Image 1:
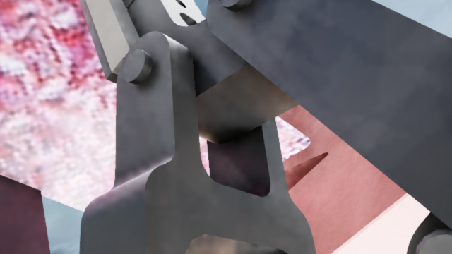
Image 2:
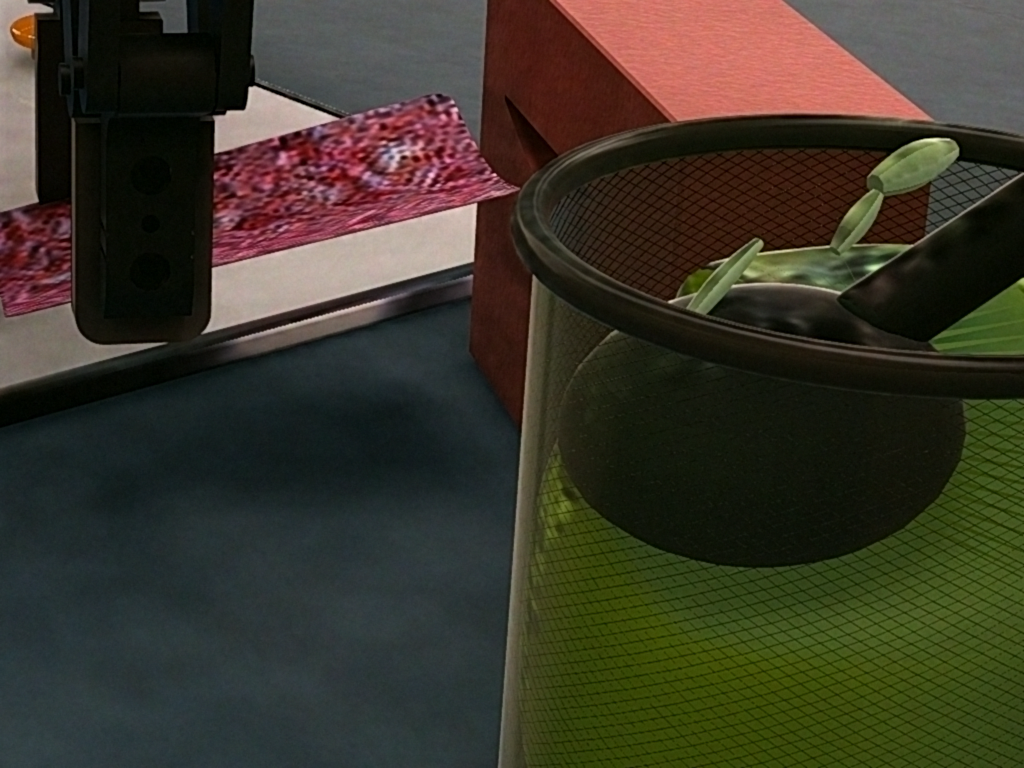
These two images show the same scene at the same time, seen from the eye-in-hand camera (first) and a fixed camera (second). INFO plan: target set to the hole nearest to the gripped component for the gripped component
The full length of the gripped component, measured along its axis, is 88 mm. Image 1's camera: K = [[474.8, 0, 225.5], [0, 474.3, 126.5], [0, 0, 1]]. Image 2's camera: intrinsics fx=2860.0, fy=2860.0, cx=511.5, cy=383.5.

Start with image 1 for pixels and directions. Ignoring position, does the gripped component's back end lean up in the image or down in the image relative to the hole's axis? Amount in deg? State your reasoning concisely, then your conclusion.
Leading end at (248, 194)
50 mm back along its center line: (111, 123)
If it were straight, that would be at (115, 154)
The difference has a component of 29.8 px up in the image
At about 4.01 px/mm, that's 29.8 / 4.01 = 7.4 mm
Its back end leans asin(7.4 / 50) = 9° that way, so its leading end points down in the image
Answer: up, 9°
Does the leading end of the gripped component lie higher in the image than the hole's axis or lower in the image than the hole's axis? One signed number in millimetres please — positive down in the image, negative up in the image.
-1.4
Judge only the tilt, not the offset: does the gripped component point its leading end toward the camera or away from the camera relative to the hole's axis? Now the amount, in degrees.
toward, 10°
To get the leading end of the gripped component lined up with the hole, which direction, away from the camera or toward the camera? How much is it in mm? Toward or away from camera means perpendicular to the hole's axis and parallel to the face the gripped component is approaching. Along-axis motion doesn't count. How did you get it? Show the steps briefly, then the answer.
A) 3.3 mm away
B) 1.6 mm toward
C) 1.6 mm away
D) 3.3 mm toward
Image 1: leading end at (248, 194), hole at (259, 202)
Image 2: leading end at (487, 153), hole at (546, 166)
Let g be the gap along the axis, d the offset away from image 1's camera, and s the offset downward in image 1
s ≈ -1.4 mm
In image 1 it looks 3.9 mm out along the axis: 0.65 g + 0.76 d + 0.01 s = 3.9
In image 2 it looks 10.2 mm out along the axis: 0.96 g - 0.09 d - 0.26 s = 10.2
Solving: g = 9.9 mm, d = -3.3 mm
Answer: A
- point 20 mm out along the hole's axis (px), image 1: (218, 190)
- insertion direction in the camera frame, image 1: [0.67, 0.29, 0.68]
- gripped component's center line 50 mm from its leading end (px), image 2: (211, 224)
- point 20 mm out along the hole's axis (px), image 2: (435, 170)
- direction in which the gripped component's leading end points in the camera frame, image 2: [0.95, -0.26, 0.16]
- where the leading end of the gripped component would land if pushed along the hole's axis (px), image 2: (542, 151)
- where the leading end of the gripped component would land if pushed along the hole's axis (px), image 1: (267, 200)
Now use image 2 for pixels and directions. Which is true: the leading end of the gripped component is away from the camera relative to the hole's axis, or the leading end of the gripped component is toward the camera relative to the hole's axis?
away
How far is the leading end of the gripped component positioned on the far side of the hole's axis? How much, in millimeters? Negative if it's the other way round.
2.4
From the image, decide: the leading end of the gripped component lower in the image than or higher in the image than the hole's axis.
higher
